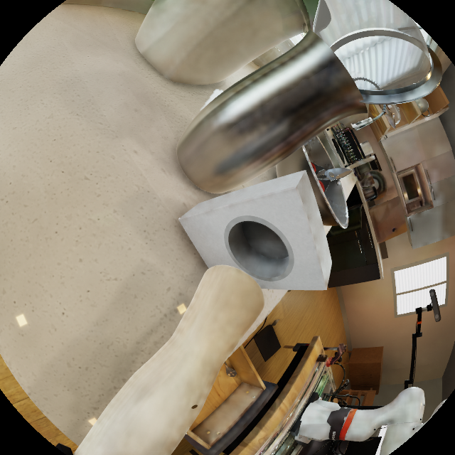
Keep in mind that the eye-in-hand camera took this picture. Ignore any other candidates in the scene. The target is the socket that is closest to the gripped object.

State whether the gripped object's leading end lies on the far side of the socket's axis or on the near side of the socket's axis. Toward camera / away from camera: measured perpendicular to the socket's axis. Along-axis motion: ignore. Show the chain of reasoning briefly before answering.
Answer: Leading end at x=237, y=286, socket at x=257, y=252
Gap along the axis ≈ 19.5 mm
Pushed straight in, it lands at x=250, y=266
Its miss has a component of 16.0 px to the far side
Scale that way ≈ 0.95 px/mm
Offset = 16.0 / 0.95 = 16.8 mm
Answer: far side

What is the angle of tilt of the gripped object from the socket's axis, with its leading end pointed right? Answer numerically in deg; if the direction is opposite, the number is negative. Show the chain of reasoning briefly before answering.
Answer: Leading end at x=237, y=286
50 mm back along its center line: x=196, y=353
If it were straight, that would be at x=191, y=350
The difference has a component of 5.3 px right
At about 1.87 px/mm, that's 5.3 / 1.87 = 2.8 mm
Its tail end leans asin(2.8 / 50) = 3° that way, so its leading end points left
Answer: -3
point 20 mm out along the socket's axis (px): x=243, y=273
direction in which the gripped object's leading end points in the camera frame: [0.46, -0.57, 0.69]
